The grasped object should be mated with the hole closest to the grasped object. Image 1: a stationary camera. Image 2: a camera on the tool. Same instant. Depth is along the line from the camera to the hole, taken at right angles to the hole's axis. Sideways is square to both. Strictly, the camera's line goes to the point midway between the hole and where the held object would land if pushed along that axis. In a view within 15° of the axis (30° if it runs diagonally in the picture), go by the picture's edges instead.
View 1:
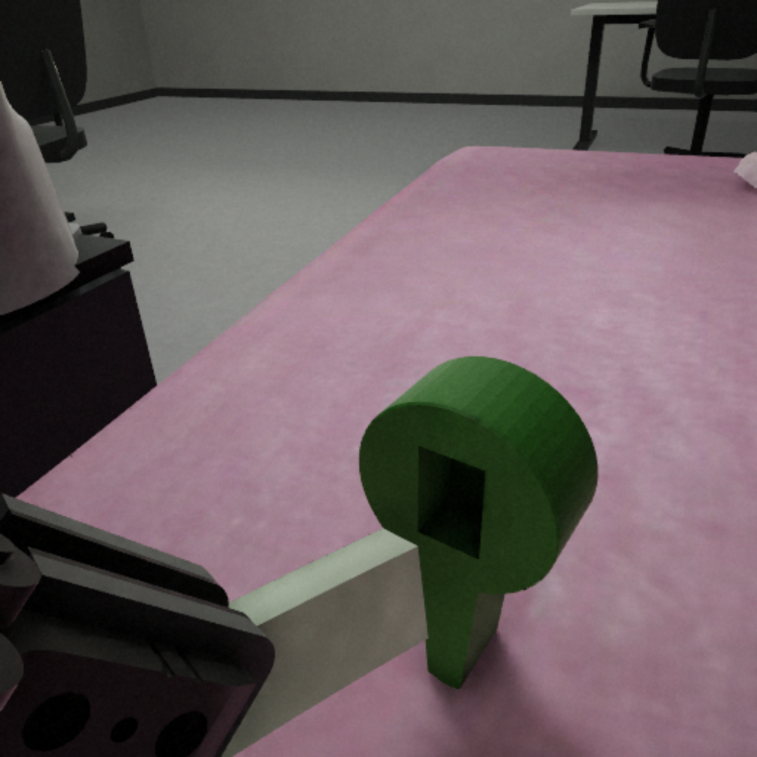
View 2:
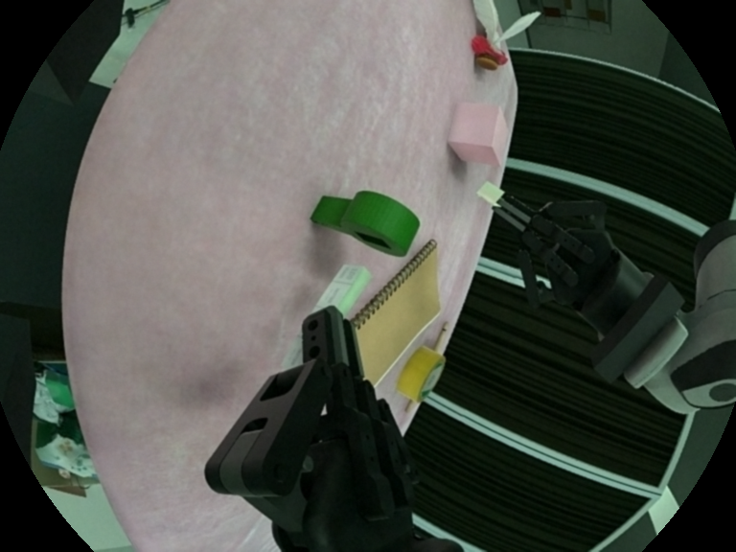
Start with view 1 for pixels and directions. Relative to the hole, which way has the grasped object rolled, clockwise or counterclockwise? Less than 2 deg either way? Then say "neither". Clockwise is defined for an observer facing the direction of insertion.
counterclockwise

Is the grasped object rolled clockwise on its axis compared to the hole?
no

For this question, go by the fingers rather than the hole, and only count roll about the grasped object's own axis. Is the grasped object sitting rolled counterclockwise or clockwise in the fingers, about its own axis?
counterclockwise

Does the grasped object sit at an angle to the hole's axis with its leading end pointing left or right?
right
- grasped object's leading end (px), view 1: (405, 582)
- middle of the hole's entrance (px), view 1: (449, 503)
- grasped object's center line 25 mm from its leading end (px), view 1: (289, 649)
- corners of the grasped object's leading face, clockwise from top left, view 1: (382, 528), (417, 546), (428, 638), (394, 615)
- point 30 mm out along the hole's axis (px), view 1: (365, 601)
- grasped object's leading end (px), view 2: (357, 270)
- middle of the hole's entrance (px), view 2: (372, 240)
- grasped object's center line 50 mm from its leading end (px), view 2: (315, 336)
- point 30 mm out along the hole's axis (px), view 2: (351, 282)
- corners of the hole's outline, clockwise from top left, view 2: (352, 230), (382, 239), (392, 249), (364, 240)
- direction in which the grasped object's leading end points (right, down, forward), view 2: [0.48, -0.79, 0.38]
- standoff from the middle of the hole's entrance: 21.3 mm
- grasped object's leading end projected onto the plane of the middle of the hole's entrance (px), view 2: (372, 241)
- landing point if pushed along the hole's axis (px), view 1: (460, 515)
